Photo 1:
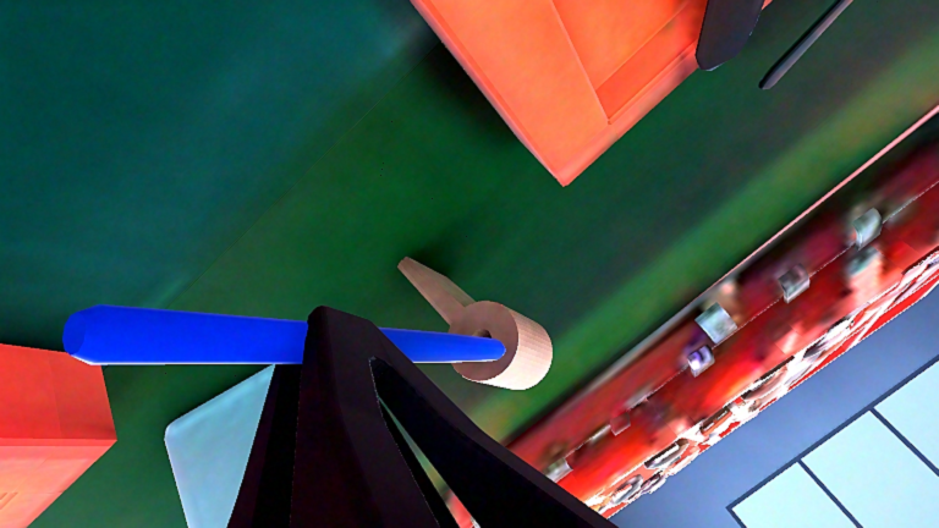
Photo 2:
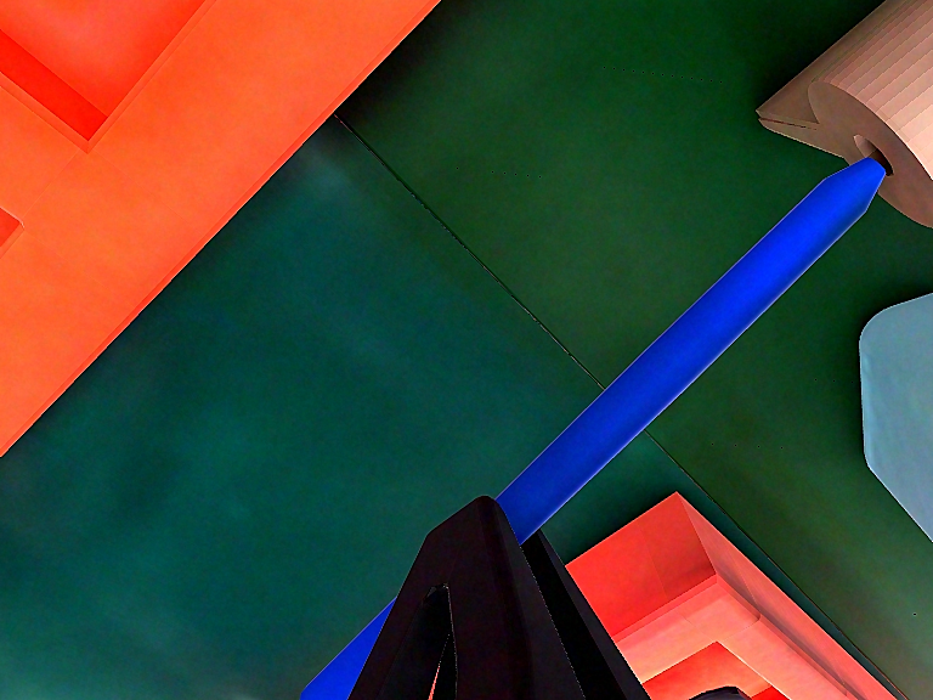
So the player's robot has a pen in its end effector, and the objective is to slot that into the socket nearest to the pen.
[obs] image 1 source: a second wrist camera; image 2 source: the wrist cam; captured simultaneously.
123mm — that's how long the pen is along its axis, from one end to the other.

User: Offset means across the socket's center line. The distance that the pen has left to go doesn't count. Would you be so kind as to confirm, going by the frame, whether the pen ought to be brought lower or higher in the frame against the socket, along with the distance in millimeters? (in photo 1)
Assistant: Higher, 0.8 mm
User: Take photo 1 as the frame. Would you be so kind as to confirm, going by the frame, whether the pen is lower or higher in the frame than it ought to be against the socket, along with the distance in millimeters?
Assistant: Lower, 0.8 mm
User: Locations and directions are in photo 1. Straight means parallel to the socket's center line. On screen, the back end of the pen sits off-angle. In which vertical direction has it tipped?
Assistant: Down
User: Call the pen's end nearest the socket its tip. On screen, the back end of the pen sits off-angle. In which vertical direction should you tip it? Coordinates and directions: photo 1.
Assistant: Up
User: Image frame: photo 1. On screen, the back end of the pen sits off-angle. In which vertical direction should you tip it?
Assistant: Up
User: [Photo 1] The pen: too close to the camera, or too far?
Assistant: Too close
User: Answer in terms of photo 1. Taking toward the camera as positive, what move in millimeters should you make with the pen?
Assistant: -9.4 mm
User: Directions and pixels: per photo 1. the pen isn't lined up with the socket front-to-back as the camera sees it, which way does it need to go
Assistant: back, away from the camera
